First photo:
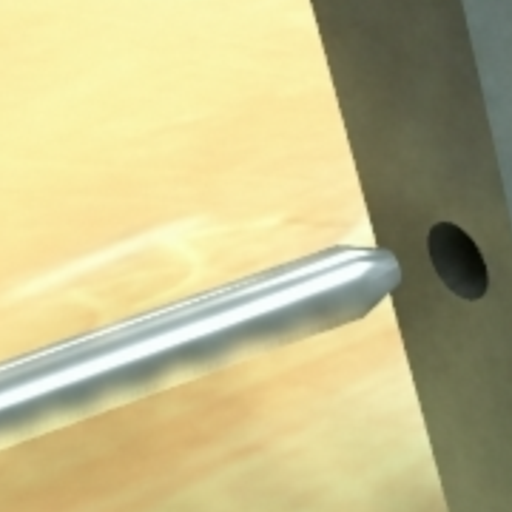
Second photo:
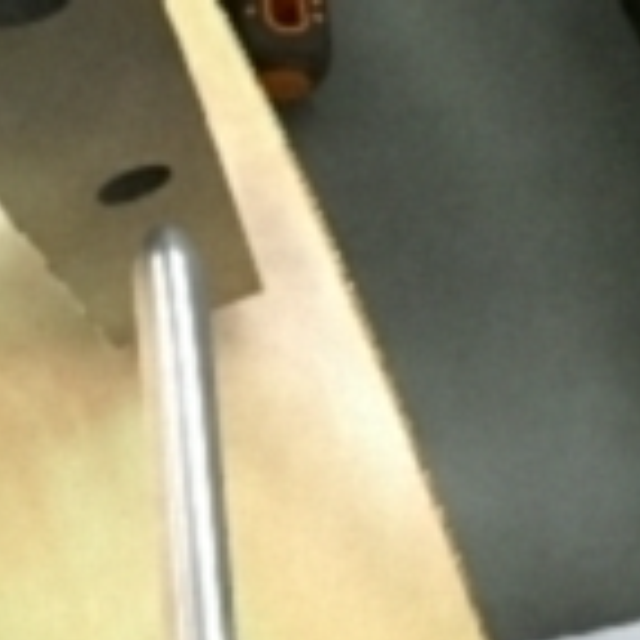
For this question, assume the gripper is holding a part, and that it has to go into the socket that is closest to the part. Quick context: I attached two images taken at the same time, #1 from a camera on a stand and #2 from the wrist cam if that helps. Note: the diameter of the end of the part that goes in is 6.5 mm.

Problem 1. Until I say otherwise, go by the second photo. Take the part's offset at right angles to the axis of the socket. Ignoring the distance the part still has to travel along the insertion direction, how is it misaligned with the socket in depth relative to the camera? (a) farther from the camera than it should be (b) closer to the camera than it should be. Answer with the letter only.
b
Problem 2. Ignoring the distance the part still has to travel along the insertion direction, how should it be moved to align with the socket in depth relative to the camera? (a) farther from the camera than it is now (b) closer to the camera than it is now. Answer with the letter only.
a
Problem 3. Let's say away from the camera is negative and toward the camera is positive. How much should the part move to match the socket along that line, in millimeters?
-3 mm
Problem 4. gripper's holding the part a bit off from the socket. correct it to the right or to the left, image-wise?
to the left
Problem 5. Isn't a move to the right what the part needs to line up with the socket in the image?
No
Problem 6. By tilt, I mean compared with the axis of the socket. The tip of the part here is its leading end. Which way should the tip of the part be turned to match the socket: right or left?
Left
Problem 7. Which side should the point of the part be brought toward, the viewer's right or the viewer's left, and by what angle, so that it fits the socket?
The viewer's left, 19°
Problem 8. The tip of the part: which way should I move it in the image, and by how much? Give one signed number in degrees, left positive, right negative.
19°
